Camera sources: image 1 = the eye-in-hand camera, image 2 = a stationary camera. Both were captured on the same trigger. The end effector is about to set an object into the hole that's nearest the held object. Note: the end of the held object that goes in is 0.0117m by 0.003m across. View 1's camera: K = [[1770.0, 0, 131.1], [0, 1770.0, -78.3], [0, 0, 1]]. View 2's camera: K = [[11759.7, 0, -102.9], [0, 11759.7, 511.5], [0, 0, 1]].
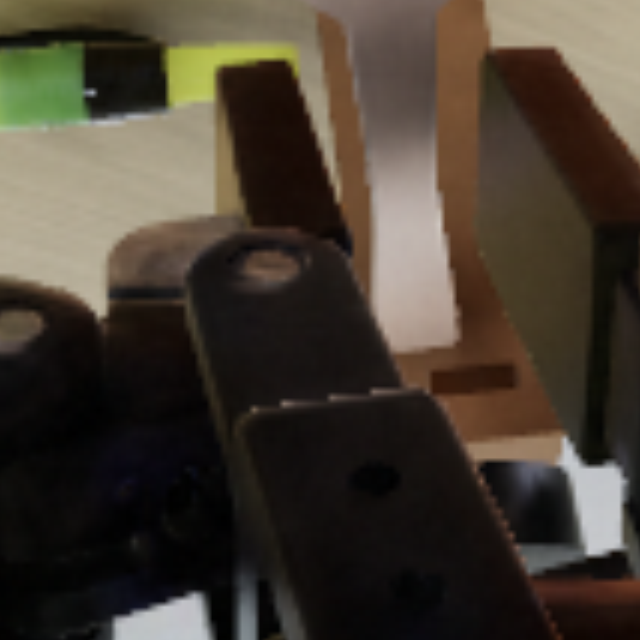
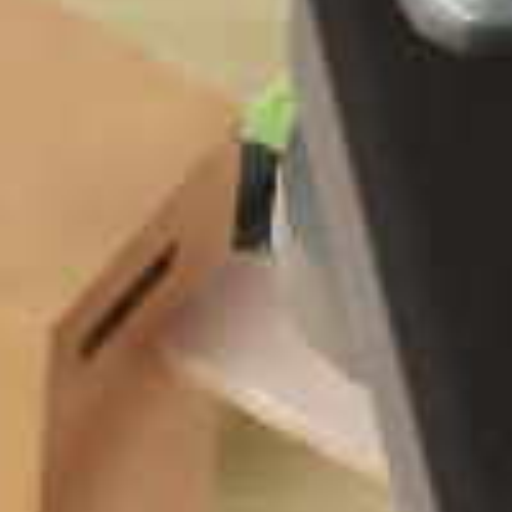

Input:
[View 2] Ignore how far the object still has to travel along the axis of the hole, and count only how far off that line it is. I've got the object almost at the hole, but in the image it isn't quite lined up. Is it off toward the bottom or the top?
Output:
top
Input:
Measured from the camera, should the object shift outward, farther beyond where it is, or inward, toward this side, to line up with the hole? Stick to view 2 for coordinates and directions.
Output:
Inward
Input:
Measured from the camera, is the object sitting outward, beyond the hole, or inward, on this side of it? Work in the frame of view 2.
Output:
Outward
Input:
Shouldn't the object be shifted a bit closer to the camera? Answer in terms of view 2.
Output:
Yes
